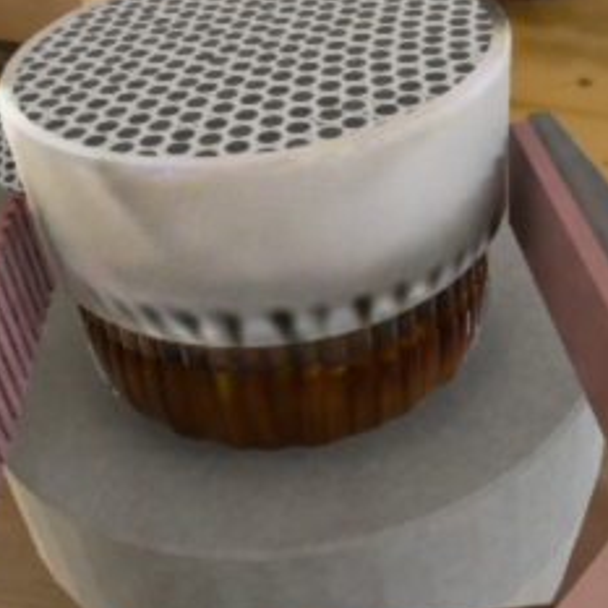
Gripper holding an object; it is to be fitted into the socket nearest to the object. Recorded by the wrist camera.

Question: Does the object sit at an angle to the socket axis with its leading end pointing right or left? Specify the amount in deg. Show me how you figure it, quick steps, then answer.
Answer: Leading end at (289, 306)
50 mm back along its center line: (255, 73)
If it were straight, that would be at (250, 72)
The difference has a component of 4.0 px right
At about 6.0 px/mm, that's 4.0 / 6.0 = 0.7 mm
Its back end leans asin(0.7 / 50) = 1° that way, so its leading end points left
Final answer: left, 1°
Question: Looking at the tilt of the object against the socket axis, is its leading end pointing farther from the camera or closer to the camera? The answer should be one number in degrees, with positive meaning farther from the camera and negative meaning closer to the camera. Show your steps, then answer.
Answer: If it were straight, the object would be seen about 52° from end-on
It's seen about 51° from end-on
Its back end leans 52 - 51 = 1° closer to the camera, so its leading end points farther from the camera
Final answer: 1
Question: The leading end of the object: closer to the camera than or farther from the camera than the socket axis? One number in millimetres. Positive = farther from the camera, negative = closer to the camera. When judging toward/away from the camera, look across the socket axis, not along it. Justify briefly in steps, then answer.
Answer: Leading end at (289, 306), socket at (288, 290)
Gap along the axis ≈ 2.5 mm
Pushed straight in, it lands at (290, 315)
Its miss has a component of 25.5 px closer to the camera
Scale that way ≈ 3.06 px/mm
Offset = 25.5 / 3.06 = 8.3 mm
Final answer: -8.3
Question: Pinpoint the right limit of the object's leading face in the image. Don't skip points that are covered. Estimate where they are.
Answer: (477, 276)
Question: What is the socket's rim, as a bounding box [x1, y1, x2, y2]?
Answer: [90, 185, 490, 441]
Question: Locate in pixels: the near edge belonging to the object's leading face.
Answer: (312, 452)
